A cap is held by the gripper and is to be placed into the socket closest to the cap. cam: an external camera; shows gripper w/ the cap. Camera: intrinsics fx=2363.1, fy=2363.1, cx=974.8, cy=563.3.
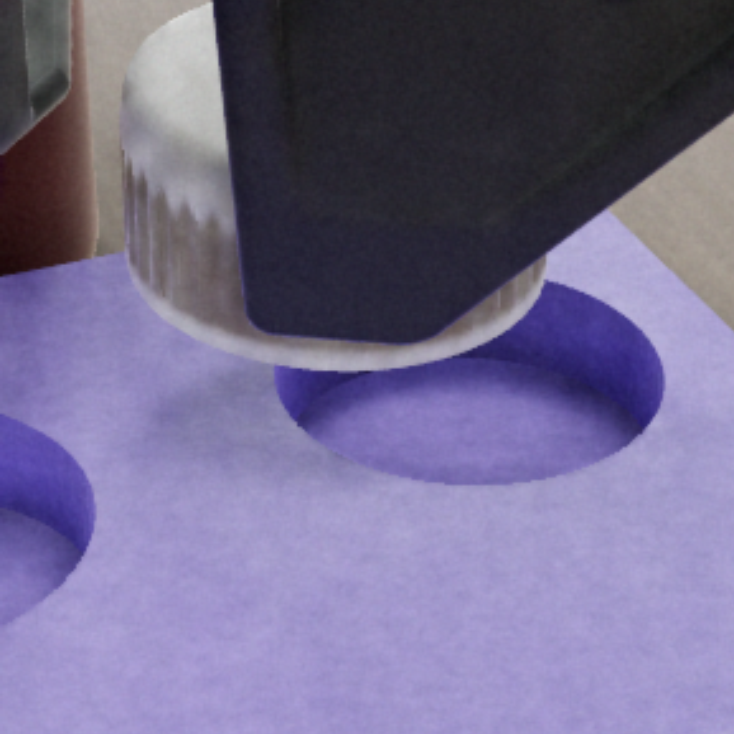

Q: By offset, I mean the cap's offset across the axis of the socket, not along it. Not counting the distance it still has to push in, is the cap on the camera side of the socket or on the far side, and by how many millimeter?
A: On the camera side, 5.4 mm.
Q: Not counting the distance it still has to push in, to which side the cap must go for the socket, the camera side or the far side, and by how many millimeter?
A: To the far side, 5.4 mm.
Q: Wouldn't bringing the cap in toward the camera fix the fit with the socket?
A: No
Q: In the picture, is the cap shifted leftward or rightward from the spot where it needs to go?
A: It's shifted leftward.
